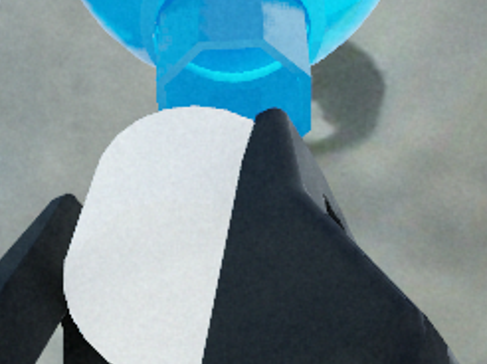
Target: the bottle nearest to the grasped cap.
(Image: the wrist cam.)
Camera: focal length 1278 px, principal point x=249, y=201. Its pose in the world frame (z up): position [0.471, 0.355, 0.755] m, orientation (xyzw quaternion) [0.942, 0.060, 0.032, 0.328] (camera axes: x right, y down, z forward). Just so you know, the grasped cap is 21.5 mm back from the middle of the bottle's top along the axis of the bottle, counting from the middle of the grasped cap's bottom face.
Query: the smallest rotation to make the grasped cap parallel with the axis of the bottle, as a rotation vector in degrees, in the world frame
[8, 6, 0]
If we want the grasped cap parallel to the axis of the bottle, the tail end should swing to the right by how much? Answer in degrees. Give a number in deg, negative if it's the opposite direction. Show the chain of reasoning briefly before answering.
Leading end at x=199, y=204
20 mm back along its center line: x=184, y=281
If it were straight, that would be at x=197, y=300
The difference has a component of 12.4 px to the left
At about 7.75 px/mm, that's 12.4 / 7.75 = 1.6 mm
Its tail end leans asin(1.6 / 20) = 5° that way, so its leading end points to the right
Answer: 5
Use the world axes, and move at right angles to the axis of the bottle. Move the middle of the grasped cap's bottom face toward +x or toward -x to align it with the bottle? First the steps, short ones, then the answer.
Move to the right ≈ 5.3 mm, along [0.99, 0.12, 0.00]
Move further from the camera ≈ -2.1 mm, along [0.12, -0.99, 0.00]
x: 5.3 × 0.99 + -2.1 × 0.12 = 5.0 mm
Answer: +x
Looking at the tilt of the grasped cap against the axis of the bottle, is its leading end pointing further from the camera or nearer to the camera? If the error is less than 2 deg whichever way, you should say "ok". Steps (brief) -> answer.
Leading end at x=199, y=204
20 mm back along its center line: x=184, y=281
If it were straight, that would be at x=197, y=300
The difference has a component of 17.7 px nearer to the camera
At about 5.73 px/mm, that's 17.7 / 5.73 = 3.1 mm
Its tail end leans asin(3.1 / 20) = 9° that way, so its leading end points further from the camera
Answer: Further
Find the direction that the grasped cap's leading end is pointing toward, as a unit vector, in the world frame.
[0.10, -0.14, -0.98]
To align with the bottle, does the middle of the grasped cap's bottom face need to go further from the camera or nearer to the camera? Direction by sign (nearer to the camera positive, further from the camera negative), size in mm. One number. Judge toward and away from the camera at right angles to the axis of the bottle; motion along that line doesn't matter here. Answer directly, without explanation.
2.1
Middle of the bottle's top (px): x=234, y=106
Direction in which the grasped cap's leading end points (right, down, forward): [0.06, -0.49, 0.87]
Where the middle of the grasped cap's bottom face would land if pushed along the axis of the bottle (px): x=200, y=117
